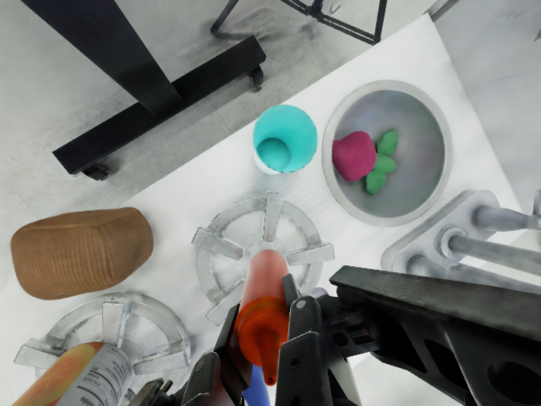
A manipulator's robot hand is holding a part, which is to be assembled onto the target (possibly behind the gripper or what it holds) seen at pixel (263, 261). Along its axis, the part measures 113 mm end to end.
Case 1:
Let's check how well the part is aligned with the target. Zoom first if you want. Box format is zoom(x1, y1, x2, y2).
zoom(200, 216, 390, 406)
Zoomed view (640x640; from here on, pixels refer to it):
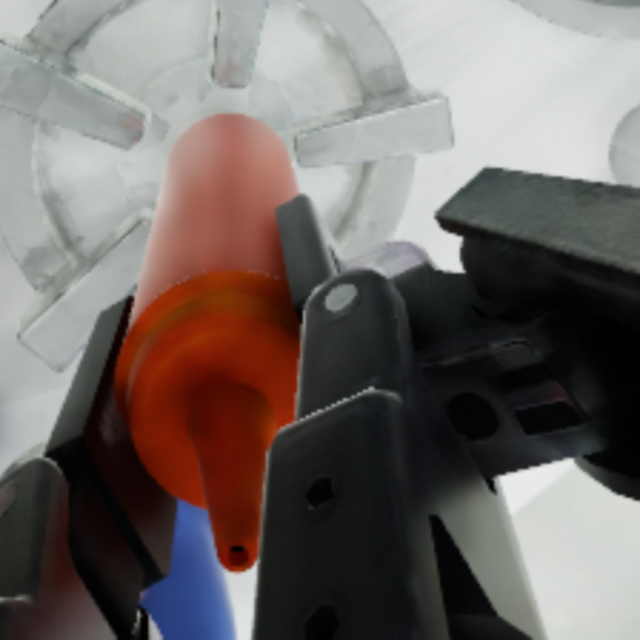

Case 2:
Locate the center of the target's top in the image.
(212, 155)

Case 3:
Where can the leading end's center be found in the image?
(228, 174)

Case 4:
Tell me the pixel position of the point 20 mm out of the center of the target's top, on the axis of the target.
(219, 181)

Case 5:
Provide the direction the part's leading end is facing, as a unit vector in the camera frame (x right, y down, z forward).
[-0.02, -0.05, 1.00]

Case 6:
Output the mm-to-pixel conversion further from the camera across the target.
3.2

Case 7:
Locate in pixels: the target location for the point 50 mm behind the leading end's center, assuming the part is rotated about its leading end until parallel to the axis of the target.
(260, 268)

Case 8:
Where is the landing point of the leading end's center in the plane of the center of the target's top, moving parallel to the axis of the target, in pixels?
(222, 155)

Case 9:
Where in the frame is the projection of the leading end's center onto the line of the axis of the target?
(217, 174)

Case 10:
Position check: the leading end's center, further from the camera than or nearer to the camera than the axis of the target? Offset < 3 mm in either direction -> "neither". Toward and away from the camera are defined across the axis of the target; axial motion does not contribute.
neither

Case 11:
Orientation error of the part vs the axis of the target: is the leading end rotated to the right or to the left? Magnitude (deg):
Right, 6 degrees

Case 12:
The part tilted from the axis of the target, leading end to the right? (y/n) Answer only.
Yes

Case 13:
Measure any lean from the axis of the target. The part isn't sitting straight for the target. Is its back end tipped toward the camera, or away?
Toward

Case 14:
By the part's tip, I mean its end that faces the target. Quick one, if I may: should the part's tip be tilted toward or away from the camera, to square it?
Toward

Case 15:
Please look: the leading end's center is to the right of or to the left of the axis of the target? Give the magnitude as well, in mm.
Right, 3 mm

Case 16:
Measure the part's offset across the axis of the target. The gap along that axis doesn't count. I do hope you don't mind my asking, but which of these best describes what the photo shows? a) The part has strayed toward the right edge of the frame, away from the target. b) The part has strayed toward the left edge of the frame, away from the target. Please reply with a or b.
a

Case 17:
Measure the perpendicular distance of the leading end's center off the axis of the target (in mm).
3 mm
